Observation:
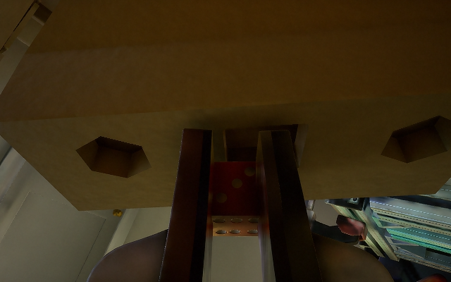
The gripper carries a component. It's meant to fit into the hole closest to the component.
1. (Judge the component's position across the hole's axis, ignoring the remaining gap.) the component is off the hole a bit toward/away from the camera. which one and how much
away, 5.2 mm
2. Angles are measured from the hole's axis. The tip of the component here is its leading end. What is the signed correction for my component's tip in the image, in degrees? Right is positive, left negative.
-1.7°
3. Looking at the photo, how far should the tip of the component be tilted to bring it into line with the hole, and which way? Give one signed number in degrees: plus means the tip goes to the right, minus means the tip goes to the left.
-1.7°
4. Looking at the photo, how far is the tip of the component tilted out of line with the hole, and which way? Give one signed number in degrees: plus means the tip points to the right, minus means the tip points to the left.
1.7°
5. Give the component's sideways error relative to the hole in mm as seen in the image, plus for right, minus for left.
-8.1 mm
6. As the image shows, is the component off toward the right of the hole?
No
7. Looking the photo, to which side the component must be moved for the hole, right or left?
Right
